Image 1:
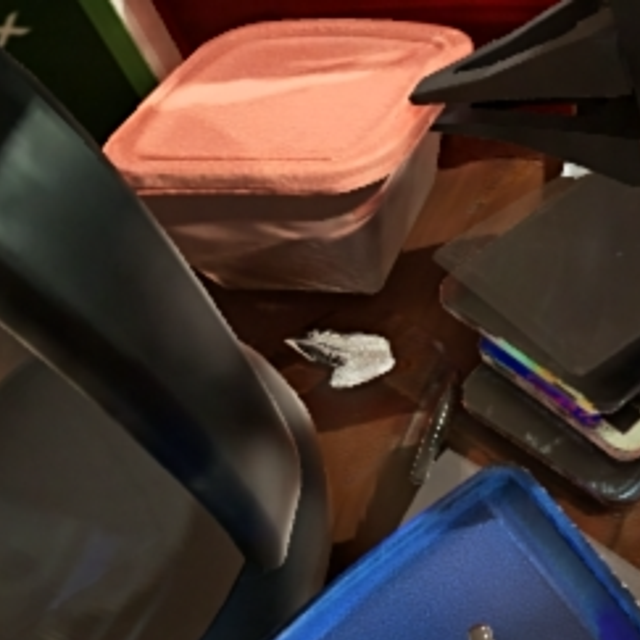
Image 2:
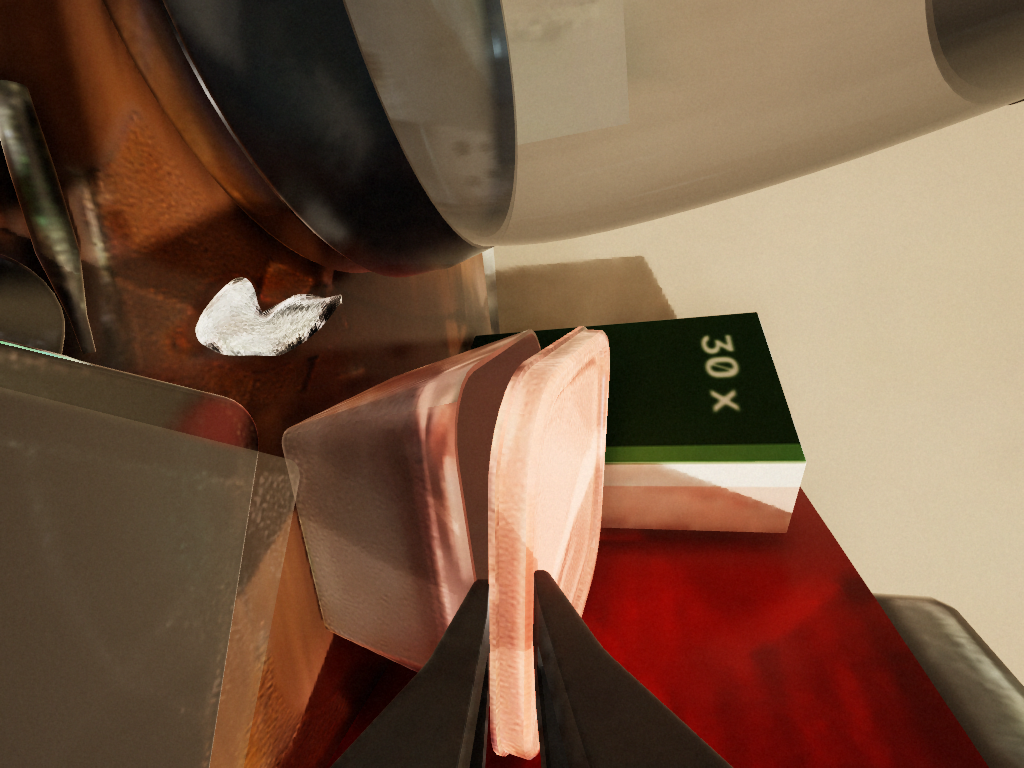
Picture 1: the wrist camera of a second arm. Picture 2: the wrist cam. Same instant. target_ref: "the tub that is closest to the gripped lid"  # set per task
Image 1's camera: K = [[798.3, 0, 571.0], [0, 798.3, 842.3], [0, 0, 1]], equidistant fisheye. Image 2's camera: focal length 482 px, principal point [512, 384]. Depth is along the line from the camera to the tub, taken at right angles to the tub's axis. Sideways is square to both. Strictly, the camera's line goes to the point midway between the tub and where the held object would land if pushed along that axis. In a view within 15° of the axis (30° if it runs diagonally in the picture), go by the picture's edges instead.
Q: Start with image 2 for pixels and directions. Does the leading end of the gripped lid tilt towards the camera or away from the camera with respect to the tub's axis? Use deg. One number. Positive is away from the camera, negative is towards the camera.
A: 1
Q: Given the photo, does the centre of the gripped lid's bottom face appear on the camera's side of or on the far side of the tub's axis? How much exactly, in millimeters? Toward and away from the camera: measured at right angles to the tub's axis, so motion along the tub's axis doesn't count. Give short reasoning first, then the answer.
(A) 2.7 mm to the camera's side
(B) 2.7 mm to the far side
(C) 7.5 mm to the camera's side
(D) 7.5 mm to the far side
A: Image 2: leading end at [552, 503], tub at [523, 487]
Image 1: leading end at [289, 102], tub at [282, 128]
Let g be the gap along the axis, d the offset away from image 2's camera, and s the offset downward in image 2
s ≈ 4.8 mm
In image 2 it looks 9.1 mm out along the axis: 0.97 g + 0.26 d = 9.1
In image 1 it looks 5.5 mm across the axis (right is positive): -0.43 d + 0.9 s = 5.5
Solving: g = 10.1 mm, d = -2.7 mm
Final answer: A
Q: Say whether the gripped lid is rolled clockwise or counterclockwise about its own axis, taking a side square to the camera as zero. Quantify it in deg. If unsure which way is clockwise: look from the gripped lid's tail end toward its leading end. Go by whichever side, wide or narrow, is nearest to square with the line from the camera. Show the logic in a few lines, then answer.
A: Across its leading end, its midline runs from [548, 640] to [556, 340]
Square to the camera, that would run from [526, 684] to [574, 348]
So it's rolled about 29° counterclockwise
Final answer: 29° counterclockwise
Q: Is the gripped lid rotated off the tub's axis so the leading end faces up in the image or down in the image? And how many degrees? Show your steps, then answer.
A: Leading end at [552, 503]
10 mm back along its center line: [583, 508]
If it were straight, that would be at [583, 504]
The difference has a component of 4.7 px down in the image
At about 3.29 px/mm, that's 4.7 / 3.29 = 1.4 mm
Its tail end leans asin(1.4 / 10) = 8° that way, so its leading end points up in the image
Final answer: 8° up
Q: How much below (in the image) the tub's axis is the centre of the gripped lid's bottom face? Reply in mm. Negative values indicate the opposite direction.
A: 4.8
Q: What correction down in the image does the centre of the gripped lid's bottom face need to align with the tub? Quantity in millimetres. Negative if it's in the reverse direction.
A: -4.8
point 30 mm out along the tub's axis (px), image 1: [255, 68]
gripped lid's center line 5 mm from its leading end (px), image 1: [286, 91]
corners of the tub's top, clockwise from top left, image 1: [224, 62], [466, 50], [363, 224], [104, 233]
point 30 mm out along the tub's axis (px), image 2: [615, 488]
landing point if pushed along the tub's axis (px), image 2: [521, 503]
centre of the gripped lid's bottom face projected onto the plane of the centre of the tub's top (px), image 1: [297, 122]
